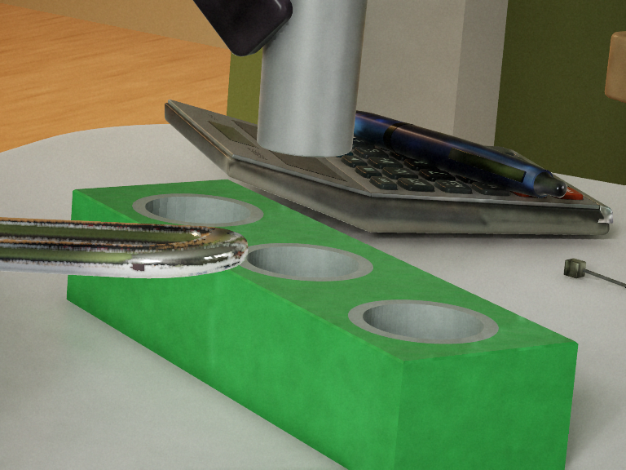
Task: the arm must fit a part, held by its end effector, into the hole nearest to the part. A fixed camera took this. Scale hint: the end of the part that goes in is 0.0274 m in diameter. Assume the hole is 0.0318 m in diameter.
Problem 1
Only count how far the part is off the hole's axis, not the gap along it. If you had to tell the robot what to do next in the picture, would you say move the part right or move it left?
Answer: I'd say move it right.

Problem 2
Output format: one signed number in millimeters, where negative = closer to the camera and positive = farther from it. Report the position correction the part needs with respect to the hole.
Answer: -6.4

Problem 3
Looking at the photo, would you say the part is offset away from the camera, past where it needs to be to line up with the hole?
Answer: Yes

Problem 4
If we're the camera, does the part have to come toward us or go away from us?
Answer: toward us
